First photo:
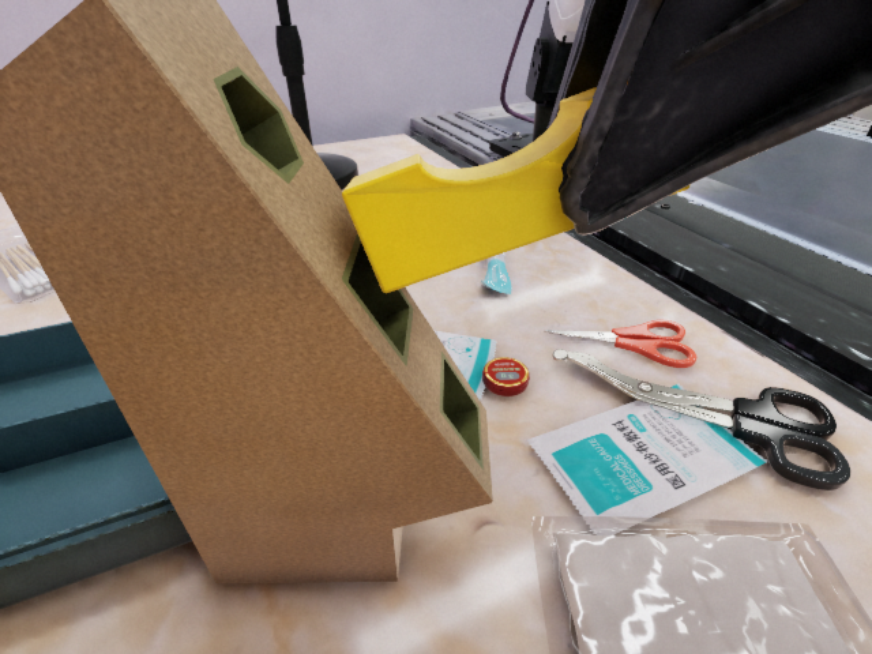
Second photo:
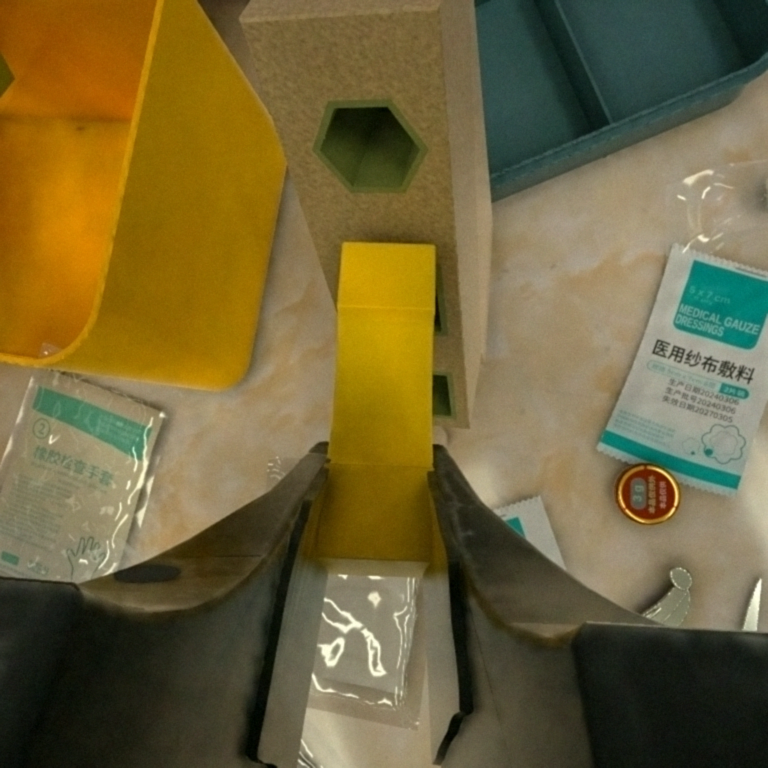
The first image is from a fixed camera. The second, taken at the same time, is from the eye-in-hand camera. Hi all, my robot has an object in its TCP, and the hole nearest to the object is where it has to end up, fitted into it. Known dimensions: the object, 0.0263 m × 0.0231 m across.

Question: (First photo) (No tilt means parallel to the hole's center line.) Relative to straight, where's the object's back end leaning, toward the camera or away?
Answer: It's leaning away from the camera.

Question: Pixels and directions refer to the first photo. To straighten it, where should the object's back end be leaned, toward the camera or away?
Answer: It should be leaned toward the camera.

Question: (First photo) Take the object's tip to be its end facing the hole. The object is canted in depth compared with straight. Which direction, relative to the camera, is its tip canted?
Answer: Toward the camera

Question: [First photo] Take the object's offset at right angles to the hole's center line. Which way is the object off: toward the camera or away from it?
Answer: Toward the camera, 6.4 mm.

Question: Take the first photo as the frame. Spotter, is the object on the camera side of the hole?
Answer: Yes

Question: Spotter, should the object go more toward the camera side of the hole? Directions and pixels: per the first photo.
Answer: No

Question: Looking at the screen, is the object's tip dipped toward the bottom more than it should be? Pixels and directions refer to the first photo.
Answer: No

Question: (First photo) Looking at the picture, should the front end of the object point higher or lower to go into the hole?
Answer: lower

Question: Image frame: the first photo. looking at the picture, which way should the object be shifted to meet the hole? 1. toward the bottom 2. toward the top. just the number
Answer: 1

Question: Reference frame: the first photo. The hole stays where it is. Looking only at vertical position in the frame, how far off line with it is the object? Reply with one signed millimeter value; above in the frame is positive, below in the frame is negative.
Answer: +16.5 mm

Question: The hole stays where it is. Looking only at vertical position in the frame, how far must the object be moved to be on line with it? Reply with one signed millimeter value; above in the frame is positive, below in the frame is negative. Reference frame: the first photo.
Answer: -16.5 mm
